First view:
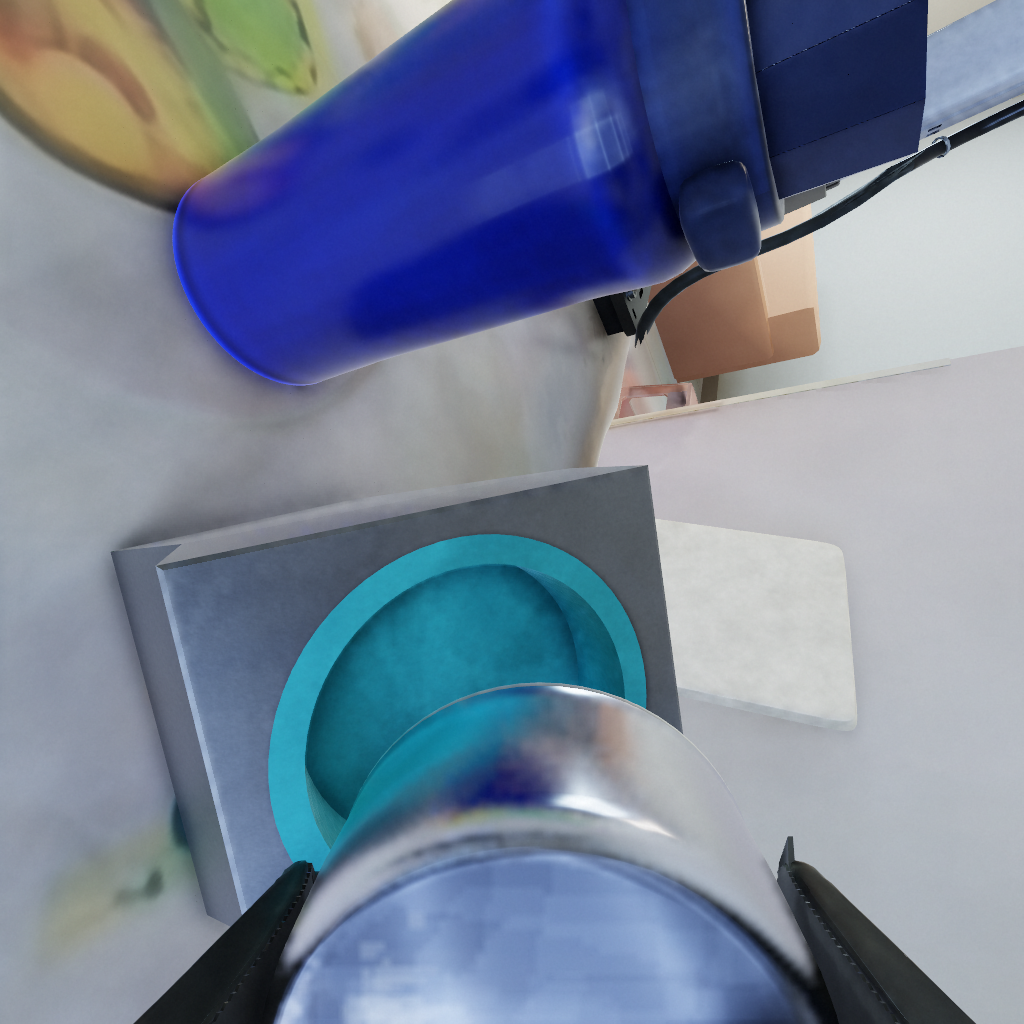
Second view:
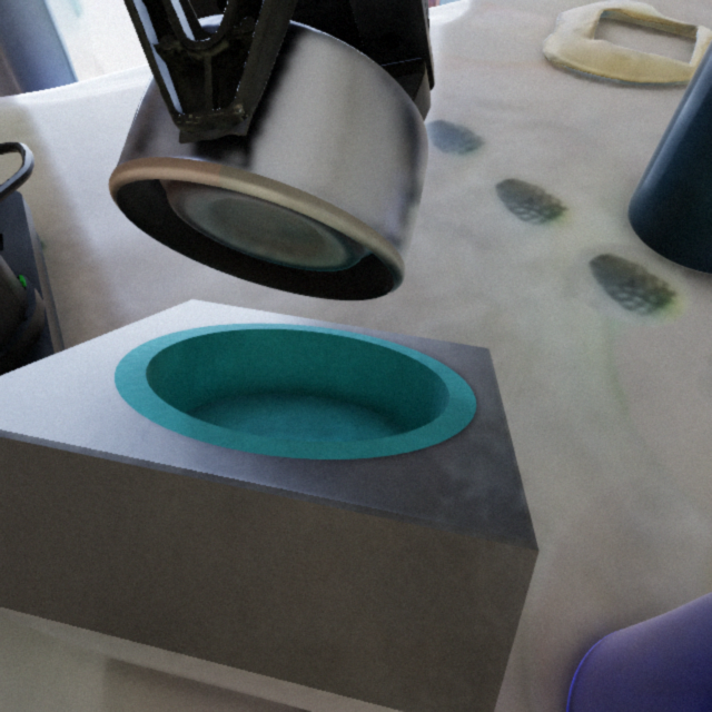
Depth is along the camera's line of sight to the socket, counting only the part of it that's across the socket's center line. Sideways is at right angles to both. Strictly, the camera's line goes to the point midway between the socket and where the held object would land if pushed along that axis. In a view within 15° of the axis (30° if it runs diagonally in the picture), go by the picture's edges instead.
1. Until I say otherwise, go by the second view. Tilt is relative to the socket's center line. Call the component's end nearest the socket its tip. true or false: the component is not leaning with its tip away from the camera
true

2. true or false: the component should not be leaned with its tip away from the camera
false

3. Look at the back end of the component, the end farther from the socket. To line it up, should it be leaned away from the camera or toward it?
Toward it

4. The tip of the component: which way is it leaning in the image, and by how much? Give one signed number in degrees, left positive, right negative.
10.9°

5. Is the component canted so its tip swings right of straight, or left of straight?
Left

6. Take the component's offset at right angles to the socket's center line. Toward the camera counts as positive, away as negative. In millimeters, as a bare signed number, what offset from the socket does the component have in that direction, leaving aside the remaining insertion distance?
-6.2

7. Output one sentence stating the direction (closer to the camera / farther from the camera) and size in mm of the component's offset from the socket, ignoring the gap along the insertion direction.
The component is 6.2 mm farther from the camera.

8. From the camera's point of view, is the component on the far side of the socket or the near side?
The far side

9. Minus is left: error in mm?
-12.8 mm

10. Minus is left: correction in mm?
12.8 mm

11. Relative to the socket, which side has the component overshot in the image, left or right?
Left
